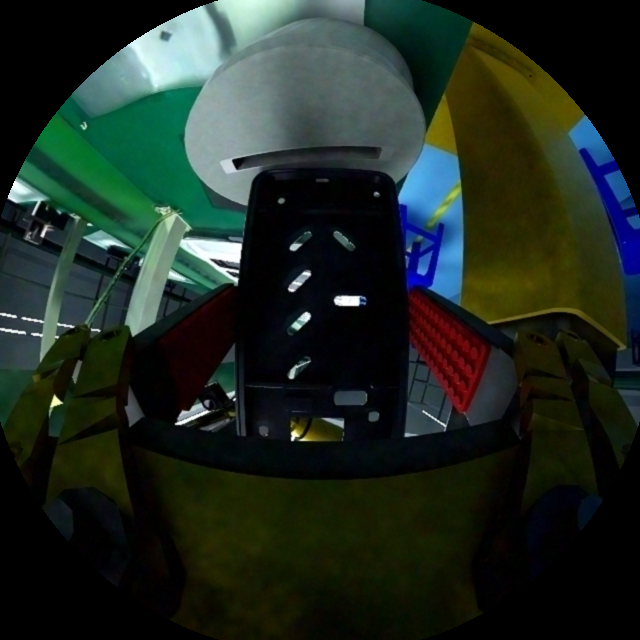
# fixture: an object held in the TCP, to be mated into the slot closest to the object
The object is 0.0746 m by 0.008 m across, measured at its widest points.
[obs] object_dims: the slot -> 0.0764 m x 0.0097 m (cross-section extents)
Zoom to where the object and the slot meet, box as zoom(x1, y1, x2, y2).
zoom(180, 110, 560, 490)
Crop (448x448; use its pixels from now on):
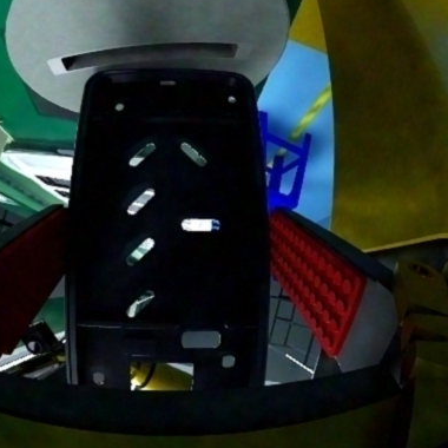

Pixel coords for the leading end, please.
[169, 72]

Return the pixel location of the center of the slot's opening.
[149, 52]

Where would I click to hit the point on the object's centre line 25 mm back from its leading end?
[169, 116]

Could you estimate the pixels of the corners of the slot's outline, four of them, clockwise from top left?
[60, 58], [238, 43], [234, 58], [66, 71]

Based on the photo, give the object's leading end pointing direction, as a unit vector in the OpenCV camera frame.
[0.01, -1.00, 0.10]

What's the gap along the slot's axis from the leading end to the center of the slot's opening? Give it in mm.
4.9 mm

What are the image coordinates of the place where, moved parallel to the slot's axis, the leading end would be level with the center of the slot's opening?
[168, 65]

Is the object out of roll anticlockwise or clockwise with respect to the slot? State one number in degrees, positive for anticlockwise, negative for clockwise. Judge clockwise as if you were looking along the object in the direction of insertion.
-1

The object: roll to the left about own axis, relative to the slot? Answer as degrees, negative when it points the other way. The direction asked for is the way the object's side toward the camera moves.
-1

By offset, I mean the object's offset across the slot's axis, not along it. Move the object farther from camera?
No

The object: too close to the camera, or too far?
Too far

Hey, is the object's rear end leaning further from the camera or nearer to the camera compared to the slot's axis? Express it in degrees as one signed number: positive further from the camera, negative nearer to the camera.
-1

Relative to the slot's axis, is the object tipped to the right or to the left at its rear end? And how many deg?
5 degrees left

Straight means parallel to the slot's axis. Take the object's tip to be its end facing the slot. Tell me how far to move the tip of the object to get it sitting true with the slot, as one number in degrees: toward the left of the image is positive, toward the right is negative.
5°
